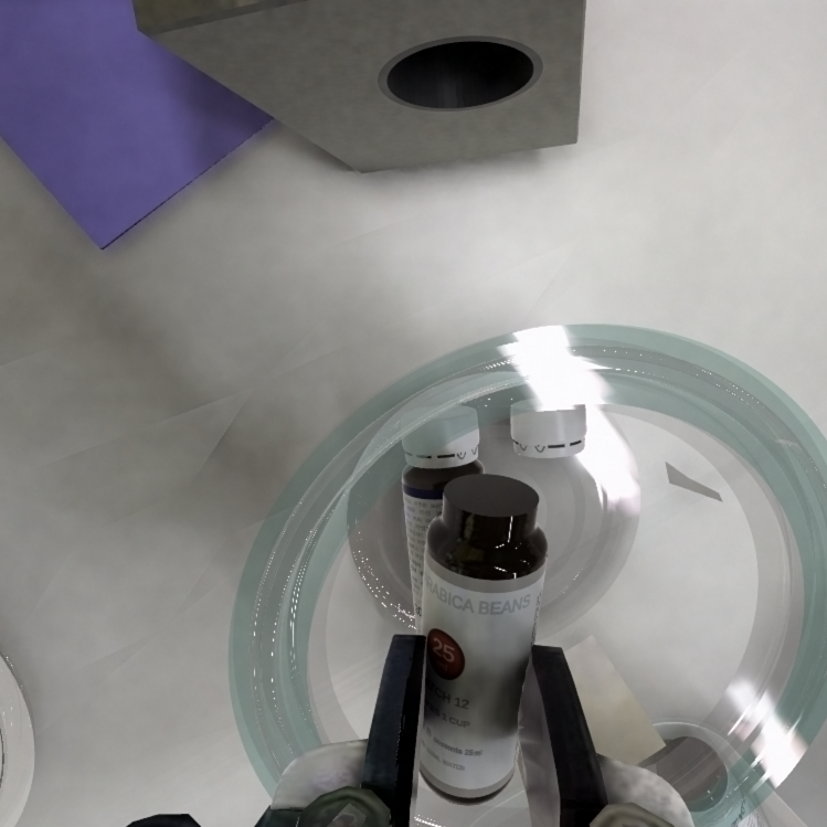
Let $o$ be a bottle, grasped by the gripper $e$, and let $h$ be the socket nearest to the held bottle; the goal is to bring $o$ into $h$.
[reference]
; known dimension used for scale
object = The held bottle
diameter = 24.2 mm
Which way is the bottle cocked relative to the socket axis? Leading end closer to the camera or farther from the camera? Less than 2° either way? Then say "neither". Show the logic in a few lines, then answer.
If it were straight, the bottle would be seen about 110° from end-on
It's seen about 116° from end-on
Its back end leans 116 - 110 = 6° farther from the camera, so its leading end points closer to the camera
So: closer

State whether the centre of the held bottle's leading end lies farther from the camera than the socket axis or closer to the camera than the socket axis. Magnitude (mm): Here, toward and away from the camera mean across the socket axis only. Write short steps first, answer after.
Leading end at (491, 493), socket at (460, 79)
Gap along the axis ≈ 72.0 mm
Pushed straight in, it lands at (464, 57)
Its miss has a component of 21.1 px closer to the camera
Scale that way ≈ 2.83 px/mm
Offset = 21.1 / 2.83 = 7.5 mm
So: closer, 7.5 mm

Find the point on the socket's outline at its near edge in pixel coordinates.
(457, 42)

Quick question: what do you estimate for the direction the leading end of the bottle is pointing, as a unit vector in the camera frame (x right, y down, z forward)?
[0.07, -0.94, -0.35]

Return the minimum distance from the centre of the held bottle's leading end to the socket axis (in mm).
7.5 mm
